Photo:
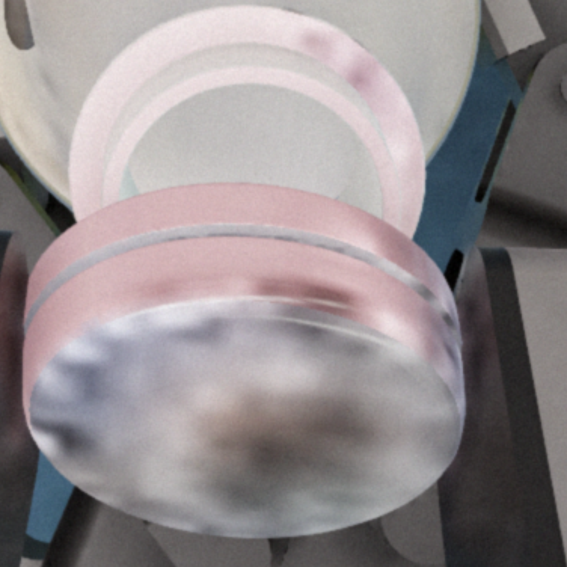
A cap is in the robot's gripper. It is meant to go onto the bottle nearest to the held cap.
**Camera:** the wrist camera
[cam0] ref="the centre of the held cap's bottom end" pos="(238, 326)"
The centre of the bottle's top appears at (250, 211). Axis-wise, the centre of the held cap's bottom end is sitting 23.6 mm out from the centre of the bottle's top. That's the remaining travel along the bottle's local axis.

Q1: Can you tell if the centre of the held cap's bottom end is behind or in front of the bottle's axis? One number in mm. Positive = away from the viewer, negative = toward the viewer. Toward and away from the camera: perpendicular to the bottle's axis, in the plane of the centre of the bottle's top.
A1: -0.6
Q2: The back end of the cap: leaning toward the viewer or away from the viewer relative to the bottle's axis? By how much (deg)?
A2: 28° away
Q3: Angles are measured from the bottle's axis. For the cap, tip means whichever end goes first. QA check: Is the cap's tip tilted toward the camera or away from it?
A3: The tip is tilted 28° toward the camera.
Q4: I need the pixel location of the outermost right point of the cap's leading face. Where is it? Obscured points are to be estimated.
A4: (456, 335)
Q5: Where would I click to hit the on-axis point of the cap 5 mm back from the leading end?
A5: (235, 390)
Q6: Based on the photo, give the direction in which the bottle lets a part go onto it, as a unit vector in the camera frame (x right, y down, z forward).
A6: [0.06, -0.33, 0.94]
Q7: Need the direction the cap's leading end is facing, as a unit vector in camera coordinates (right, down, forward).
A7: [0.07, -0.73, 0.68]
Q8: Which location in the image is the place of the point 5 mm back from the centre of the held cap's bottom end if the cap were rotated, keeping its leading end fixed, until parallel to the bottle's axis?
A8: (237, 360)
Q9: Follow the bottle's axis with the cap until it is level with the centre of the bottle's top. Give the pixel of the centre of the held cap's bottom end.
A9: (242, 204)
